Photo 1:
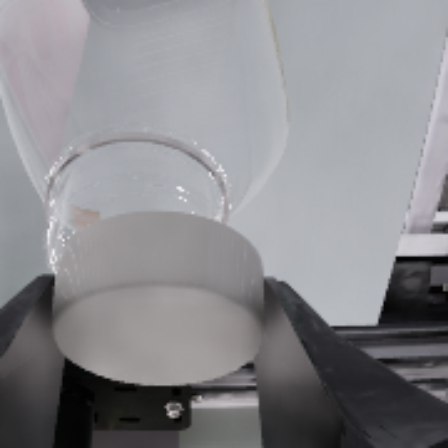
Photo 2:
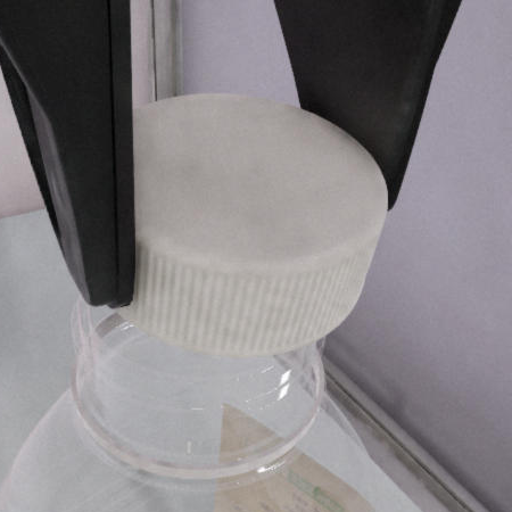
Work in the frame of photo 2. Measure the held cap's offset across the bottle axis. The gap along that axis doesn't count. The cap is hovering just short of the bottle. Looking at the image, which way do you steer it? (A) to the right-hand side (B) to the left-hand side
B

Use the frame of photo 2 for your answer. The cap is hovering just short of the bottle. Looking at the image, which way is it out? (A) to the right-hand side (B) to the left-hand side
A

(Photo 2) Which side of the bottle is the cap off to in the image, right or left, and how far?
Right, 4 mm

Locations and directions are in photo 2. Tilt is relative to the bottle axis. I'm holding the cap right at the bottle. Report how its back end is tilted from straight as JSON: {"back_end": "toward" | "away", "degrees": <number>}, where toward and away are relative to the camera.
{"back_end": "toward", "degrees": 9.2}

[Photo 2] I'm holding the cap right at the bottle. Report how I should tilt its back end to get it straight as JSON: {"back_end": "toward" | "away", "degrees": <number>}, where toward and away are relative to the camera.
{"back_end": "away", "degrees": 9.2}

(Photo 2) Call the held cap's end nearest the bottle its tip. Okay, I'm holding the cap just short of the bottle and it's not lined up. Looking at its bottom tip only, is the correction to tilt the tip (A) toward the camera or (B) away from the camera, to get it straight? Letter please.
A

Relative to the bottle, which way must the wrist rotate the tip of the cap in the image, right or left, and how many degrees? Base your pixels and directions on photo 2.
Right, 4.7 degrees

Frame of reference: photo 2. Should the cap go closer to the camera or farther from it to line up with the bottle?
Closer

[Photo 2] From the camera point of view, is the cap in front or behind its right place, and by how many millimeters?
Behind, 5 mm
